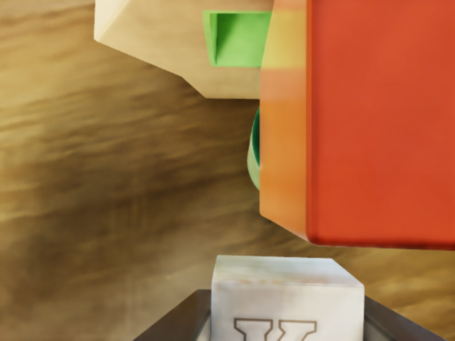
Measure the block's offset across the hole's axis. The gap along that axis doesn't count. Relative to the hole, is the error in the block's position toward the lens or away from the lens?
Away from the lens
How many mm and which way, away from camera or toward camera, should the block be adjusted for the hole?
9 mm toward the camera.
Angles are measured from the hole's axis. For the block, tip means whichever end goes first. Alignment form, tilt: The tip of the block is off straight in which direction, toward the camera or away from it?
The tip is off straight by 3.5° toward the camera.
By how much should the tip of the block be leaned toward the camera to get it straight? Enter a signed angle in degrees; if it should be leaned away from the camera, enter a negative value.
-3.5°
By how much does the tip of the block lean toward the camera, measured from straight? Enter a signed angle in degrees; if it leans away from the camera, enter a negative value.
3.5°
